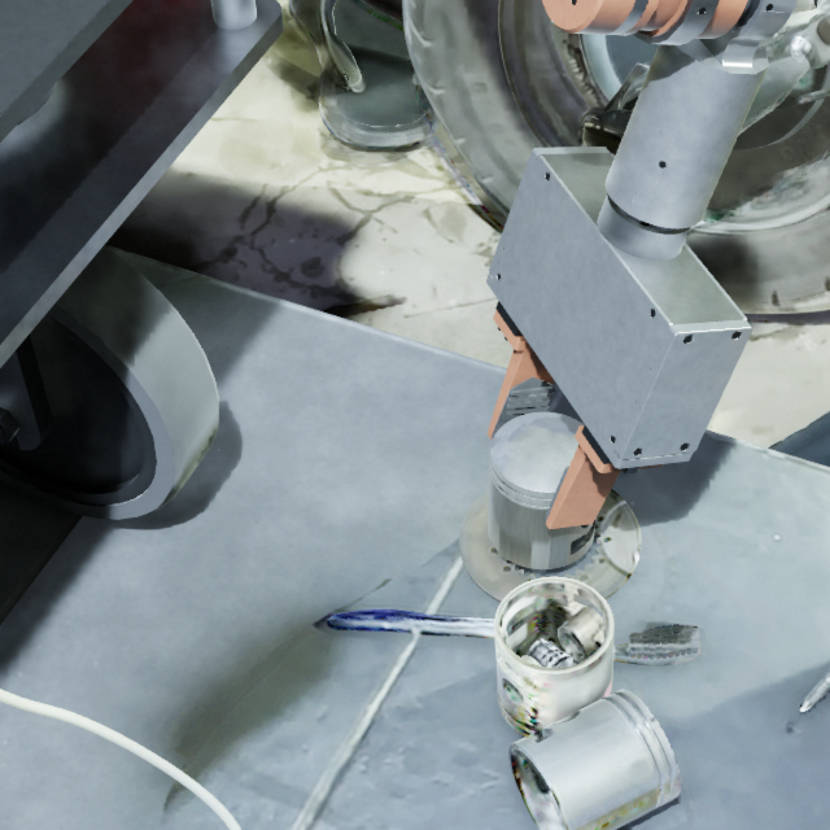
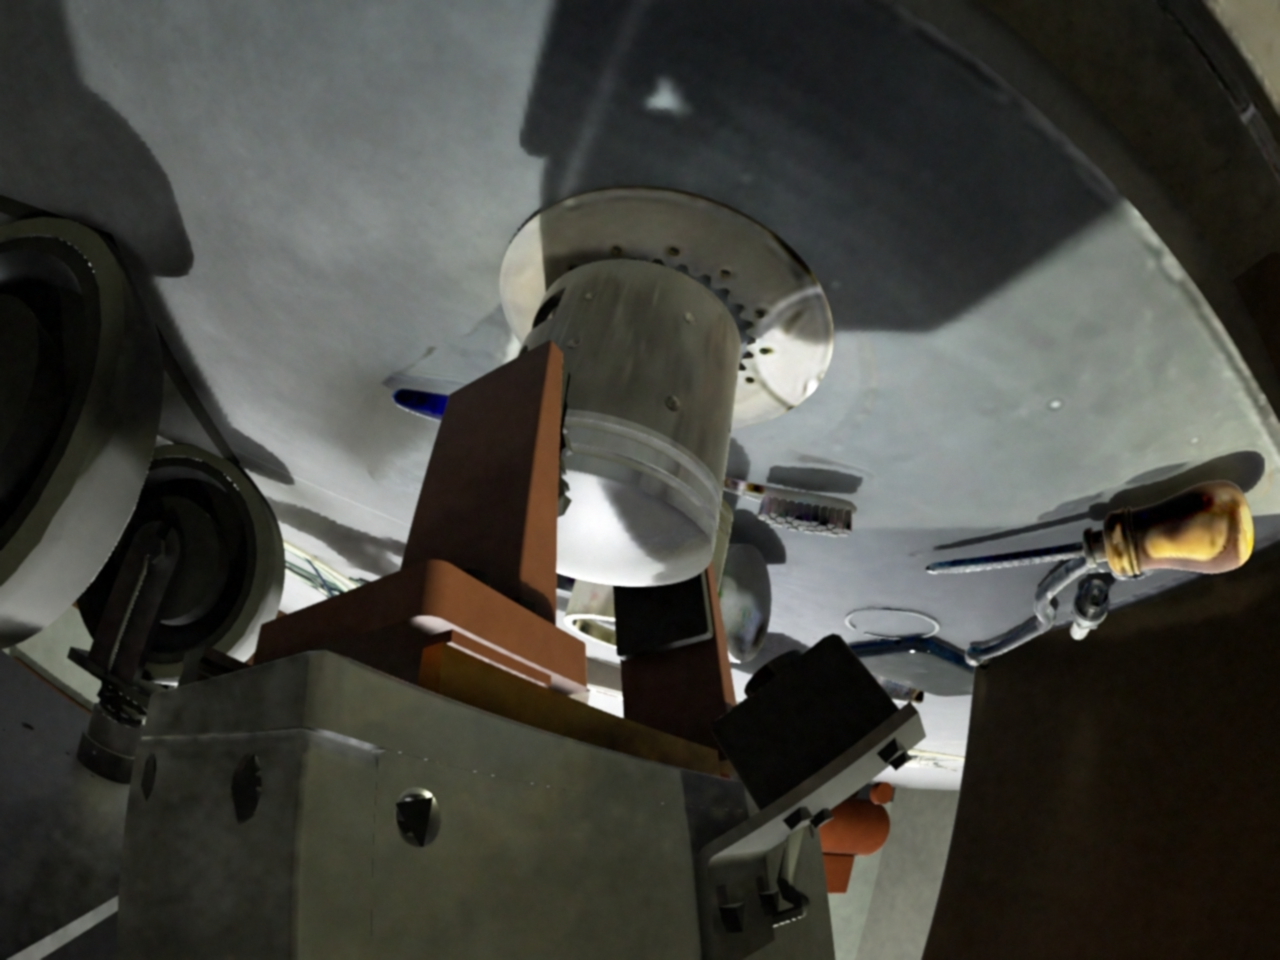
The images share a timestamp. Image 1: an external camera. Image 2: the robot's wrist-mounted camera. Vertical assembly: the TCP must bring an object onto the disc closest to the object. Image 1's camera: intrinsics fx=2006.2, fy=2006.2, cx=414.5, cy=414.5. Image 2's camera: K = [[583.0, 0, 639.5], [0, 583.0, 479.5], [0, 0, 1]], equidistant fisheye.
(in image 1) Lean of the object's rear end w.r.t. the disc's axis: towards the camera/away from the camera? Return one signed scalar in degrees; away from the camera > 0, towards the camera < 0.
+2
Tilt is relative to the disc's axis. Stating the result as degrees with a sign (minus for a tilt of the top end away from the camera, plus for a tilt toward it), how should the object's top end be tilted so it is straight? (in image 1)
+2°
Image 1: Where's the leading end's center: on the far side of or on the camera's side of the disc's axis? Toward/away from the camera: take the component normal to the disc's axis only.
far side
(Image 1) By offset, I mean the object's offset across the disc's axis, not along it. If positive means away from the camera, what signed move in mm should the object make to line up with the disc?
-2.3 mm
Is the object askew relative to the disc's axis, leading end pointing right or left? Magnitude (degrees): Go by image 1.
left, 3°
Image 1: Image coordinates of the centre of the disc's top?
(550, 539)
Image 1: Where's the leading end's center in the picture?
(540, 528)
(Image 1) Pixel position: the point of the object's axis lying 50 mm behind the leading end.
(545, 464)
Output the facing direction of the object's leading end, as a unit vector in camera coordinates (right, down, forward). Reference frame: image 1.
[0.00, 0.70, 0.71]
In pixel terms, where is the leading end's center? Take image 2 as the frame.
(637, 340)
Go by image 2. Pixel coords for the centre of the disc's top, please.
(659, 332)
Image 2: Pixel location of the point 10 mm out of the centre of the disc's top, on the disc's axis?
(651, 358)
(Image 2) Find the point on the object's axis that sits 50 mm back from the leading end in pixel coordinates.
(595, 497)
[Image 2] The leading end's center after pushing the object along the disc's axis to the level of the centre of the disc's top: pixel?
(642, 324)
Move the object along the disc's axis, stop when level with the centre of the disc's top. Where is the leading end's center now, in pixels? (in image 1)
(541, 536)
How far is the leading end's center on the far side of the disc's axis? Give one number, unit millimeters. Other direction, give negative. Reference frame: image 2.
-1.0
